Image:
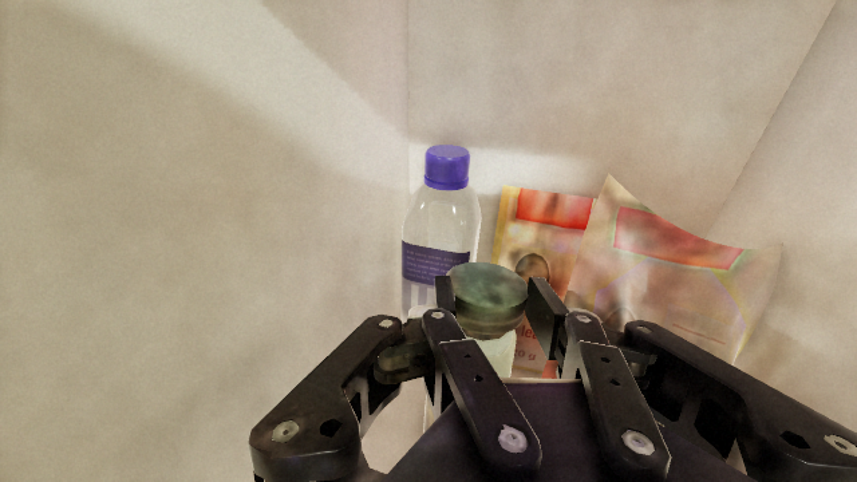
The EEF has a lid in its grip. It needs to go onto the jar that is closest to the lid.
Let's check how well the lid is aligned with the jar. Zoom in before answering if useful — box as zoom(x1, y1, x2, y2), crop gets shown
zoom(420, 250, 560, 390)
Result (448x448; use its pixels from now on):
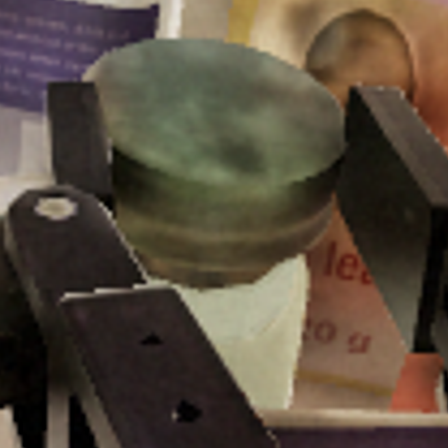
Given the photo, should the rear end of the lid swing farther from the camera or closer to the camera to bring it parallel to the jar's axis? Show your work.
If it were straight, the lid would be seen about 48° from end-on
It's seen about 55° from end-on
Its rear end leans 55 - 48 = 7° farther from the camera, so its lower end points closer to the camera
=> Closer
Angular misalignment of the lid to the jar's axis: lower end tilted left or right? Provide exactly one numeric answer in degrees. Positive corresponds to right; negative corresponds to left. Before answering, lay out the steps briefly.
Lower end at (197, 181)
10 mm back along its center line: (205, 131)
If it were straight, that would be at (204, 136)
The difference has a component of 0.8 px right
At about 6.23 px/mm, that's 0.8 / 6.23 = 0.1 mm
Its rear end leans asin(0.1 / 10) = 1° that way, so its lower end points left
=> -1
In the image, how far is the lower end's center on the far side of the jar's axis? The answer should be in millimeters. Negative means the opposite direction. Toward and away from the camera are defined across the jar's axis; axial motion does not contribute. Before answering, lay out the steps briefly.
Lower end at (197, 181), jar at (192, 211)
Gap along the axis ≈ 12.0 mm
Pushed straight on, it lands at (189, 232)
Its miss has a component of 21.9 px closer to the camera
Scale that way ≈ 4.06 px/mm
Offset = 21.9 / 4.06 = 5.4 mm
=> -5.4
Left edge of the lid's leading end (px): (66, 155)
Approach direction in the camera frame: [-0.03, 0.85, 0.53]
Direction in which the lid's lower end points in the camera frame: [-0.07, 0.90, 0.42]
